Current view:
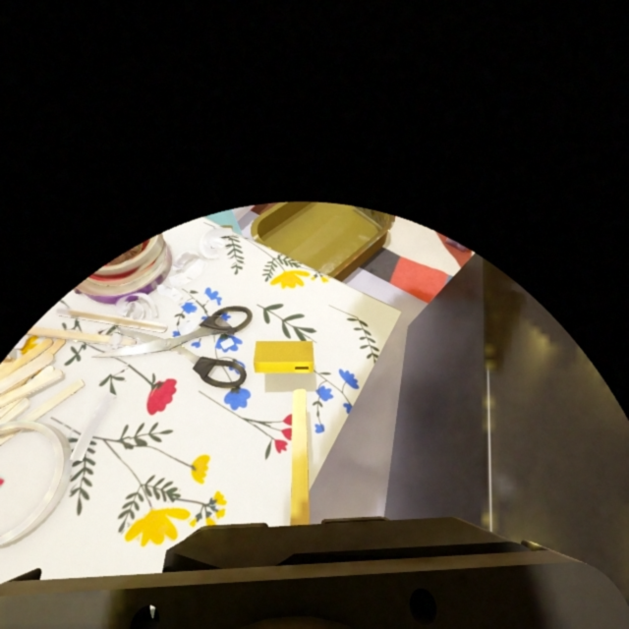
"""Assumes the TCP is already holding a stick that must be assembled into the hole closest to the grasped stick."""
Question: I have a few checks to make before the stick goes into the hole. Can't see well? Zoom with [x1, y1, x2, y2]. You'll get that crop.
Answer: [260, 340, 360, 440]
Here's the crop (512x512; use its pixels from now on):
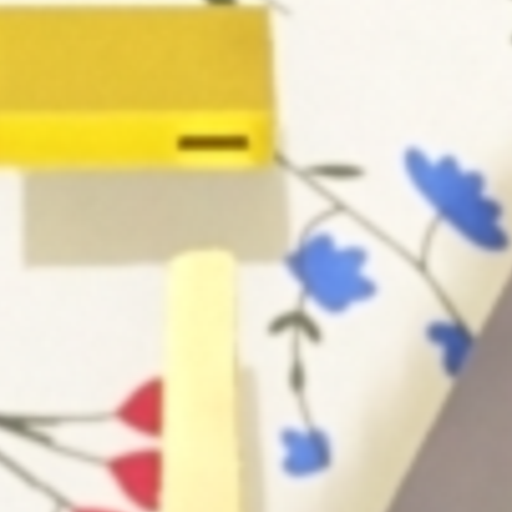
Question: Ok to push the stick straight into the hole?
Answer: Not yet. Tilt the stick's rear end 8° farther from the camera, pivoting on its leading end. Twist it 12° clockwise, as seen from its rear end. Shift the stick 2.1 mm right and 2.7 mm closer to the camera. Then push it straight in.
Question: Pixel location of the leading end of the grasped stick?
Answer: (201, 256)
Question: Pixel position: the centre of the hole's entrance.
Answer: (214, 142)
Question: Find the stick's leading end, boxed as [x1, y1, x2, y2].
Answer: [169, 247, 234, 265]
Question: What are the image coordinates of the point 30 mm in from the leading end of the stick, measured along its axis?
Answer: (203, 445)
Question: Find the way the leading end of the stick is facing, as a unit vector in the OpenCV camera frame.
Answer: [-0.05, -0.56, 0.83]
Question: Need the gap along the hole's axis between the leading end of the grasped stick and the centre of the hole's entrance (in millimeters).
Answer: 17.8 mm
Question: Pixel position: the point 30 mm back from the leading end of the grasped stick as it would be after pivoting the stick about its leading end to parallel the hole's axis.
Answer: (205, 462)
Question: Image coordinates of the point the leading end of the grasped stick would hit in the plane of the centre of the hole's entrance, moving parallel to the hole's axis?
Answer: (200, 154)
